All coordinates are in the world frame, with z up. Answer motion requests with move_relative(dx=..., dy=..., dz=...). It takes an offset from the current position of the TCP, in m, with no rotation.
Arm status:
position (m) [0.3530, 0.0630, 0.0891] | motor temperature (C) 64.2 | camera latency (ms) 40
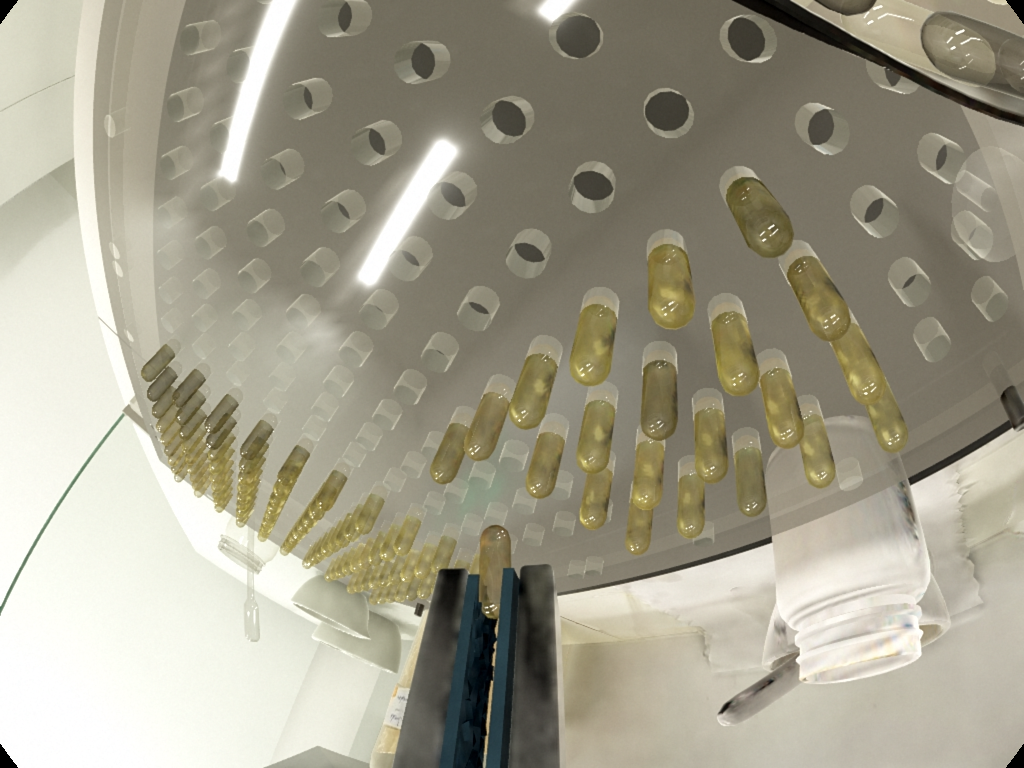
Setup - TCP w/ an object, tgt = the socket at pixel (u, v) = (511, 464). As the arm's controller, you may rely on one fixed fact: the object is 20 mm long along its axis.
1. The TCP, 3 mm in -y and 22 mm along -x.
move_relative(dx=-0.0220, dy=-0.0030, dz=0.0000)
